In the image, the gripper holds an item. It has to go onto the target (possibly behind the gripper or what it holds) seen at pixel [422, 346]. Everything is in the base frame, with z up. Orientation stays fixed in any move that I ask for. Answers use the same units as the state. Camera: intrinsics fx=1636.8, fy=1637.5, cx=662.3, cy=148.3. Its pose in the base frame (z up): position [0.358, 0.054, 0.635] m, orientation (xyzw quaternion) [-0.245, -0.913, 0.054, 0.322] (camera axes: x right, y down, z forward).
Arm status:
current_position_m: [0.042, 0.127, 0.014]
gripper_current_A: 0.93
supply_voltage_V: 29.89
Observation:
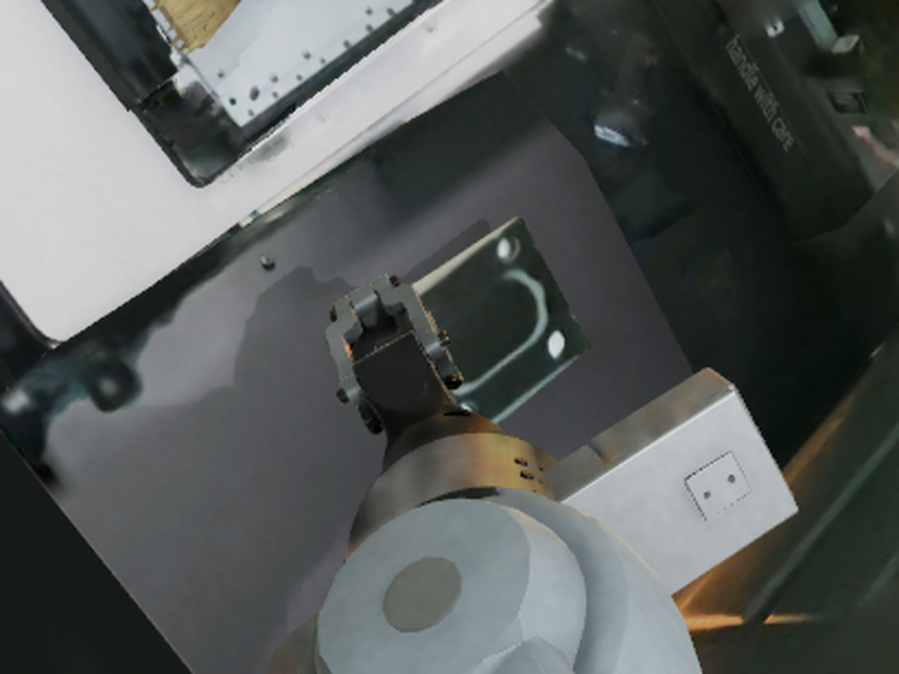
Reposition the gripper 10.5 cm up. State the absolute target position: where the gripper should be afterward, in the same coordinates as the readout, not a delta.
[0.042, 0.127, 0.119]
